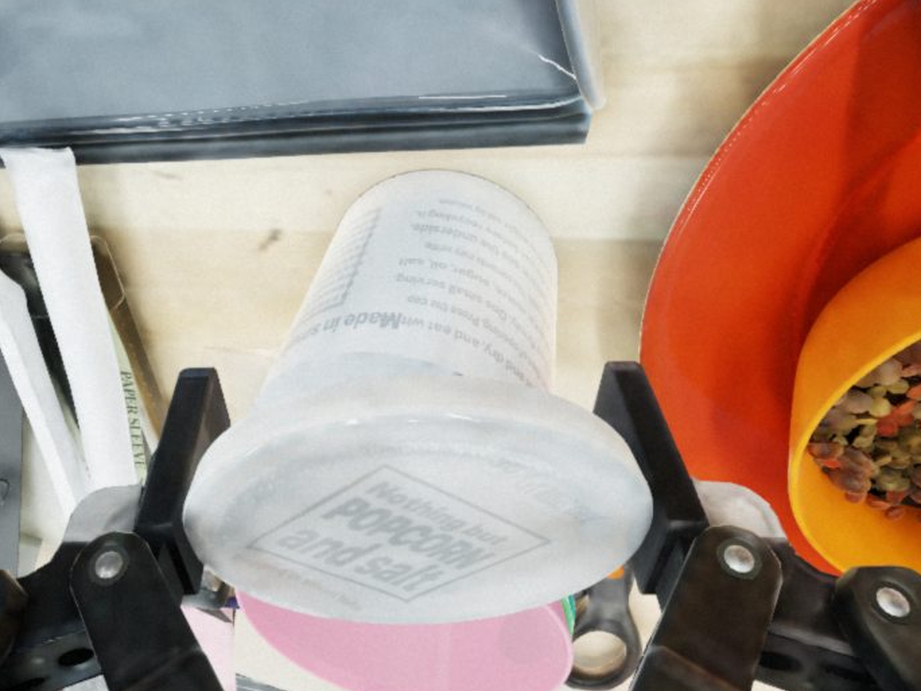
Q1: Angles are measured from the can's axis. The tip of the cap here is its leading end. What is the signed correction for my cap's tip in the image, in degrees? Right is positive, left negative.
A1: 14°
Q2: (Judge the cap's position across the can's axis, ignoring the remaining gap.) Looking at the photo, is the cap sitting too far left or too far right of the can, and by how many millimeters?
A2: Too far right, 5.5 mm
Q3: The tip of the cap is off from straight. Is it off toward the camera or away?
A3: toward
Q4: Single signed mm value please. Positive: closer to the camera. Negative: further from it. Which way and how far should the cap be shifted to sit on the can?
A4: -32.4
